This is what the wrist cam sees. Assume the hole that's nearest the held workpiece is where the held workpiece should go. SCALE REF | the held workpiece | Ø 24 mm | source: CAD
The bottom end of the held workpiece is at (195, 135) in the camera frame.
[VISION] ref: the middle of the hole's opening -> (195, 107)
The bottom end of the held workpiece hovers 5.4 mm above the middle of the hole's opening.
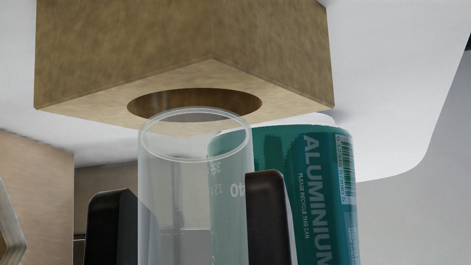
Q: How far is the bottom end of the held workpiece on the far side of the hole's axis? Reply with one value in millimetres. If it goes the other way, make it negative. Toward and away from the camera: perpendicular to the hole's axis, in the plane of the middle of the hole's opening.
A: 3

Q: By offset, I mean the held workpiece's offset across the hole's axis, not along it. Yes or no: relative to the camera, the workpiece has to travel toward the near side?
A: Yes

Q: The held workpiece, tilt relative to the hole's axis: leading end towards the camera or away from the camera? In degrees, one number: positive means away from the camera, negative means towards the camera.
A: 17

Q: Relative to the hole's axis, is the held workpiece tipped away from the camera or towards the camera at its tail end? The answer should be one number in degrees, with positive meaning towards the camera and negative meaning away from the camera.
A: 17

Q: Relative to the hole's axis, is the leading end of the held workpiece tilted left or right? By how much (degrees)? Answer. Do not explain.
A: 0°
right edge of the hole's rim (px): (261, 105)
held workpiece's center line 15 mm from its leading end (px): (197, 202)
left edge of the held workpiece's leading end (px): (138, 137)
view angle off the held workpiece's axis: 62°
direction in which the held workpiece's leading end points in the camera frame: [-0.07, -0.88, 0.48]
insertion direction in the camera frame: [-0.05, -0.98, 0.20]
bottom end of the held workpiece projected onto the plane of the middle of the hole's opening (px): (194, 111)
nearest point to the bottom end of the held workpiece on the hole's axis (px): (196, 132)
